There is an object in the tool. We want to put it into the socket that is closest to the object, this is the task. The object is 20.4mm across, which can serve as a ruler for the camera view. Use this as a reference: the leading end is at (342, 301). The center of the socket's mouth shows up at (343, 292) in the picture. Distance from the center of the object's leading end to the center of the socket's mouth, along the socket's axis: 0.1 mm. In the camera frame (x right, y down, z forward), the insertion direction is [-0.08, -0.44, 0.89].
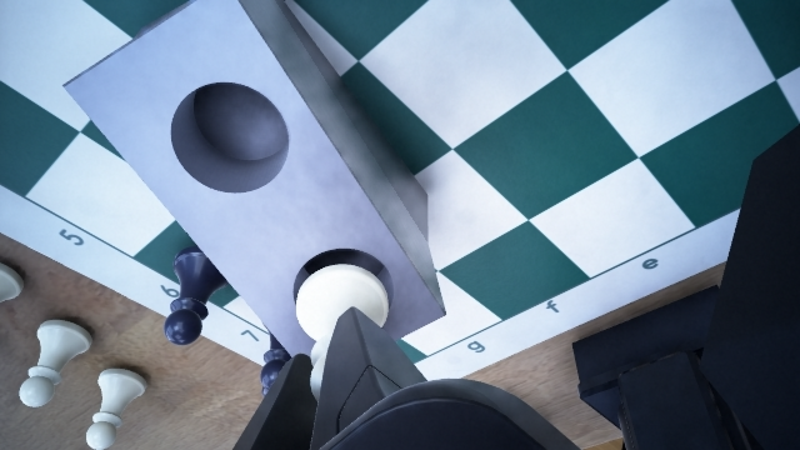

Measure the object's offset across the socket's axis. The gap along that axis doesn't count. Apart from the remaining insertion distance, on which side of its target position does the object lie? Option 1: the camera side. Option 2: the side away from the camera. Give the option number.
2

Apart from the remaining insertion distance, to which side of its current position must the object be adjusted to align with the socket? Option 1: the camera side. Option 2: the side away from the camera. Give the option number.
1

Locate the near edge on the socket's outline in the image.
(344, 248)

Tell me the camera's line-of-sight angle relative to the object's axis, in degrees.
33

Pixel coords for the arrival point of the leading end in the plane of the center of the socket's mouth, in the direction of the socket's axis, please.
(342, 301)

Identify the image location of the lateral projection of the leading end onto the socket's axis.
(343, 292)

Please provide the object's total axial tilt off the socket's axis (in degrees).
0
